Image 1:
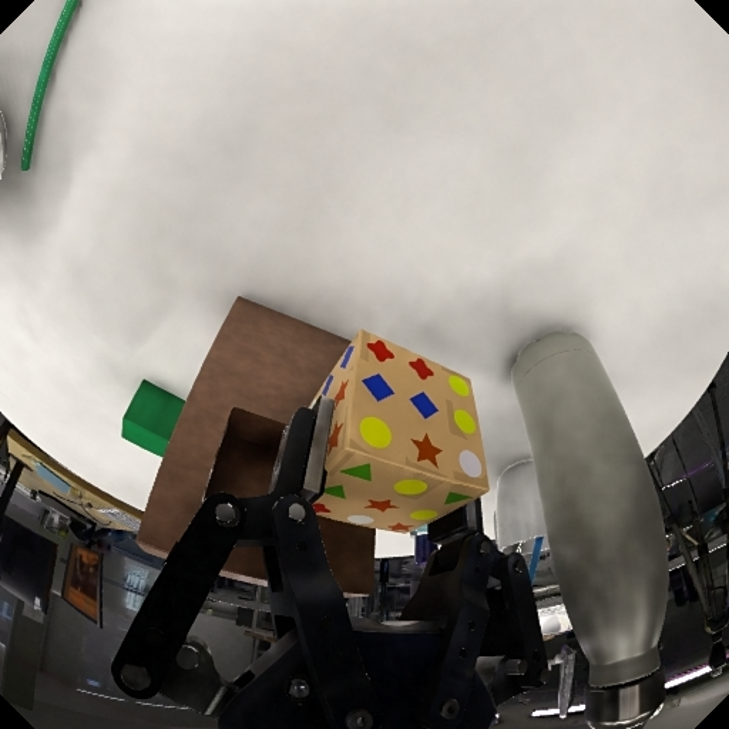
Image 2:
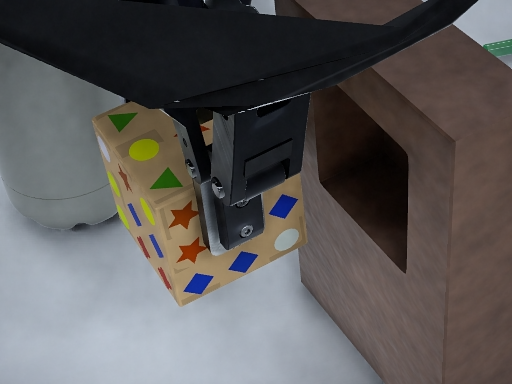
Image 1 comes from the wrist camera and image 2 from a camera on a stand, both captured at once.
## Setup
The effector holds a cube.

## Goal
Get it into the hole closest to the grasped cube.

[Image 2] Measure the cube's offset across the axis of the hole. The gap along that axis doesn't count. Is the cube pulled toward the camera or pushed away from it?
pushed
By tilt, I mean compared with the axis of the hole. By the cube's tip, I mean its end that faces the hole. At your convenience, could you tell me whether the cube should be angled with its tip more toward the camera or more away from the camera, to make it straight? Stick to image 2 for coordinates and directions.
Away
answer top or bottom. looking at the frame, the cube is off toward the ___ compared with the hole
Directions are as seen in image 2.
top
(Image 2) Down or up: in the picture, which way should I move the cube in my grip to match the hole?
down
